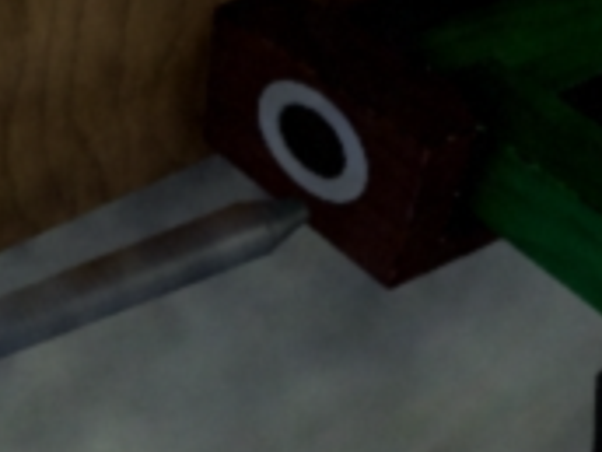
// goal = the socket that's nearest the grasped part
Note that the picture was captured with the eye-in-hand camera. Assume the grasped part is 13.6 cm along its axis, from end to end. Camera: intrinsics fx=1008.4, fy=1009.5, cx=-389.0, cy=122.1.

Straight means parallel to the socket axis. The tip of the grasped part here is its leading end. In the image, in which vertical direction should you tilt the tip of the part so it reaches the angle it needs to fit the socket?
Up
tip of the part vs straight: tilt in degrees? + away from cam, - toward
-6°
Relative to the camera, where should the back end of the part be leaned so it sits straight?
Toward the camera
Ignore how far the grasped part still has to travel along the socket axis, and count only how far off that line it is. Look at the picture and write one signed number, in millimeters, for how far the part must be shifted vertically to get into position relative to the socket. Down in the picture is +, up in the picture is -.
-9 mm
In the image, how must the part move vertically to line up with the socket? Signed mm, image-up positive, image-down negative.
+9 mm
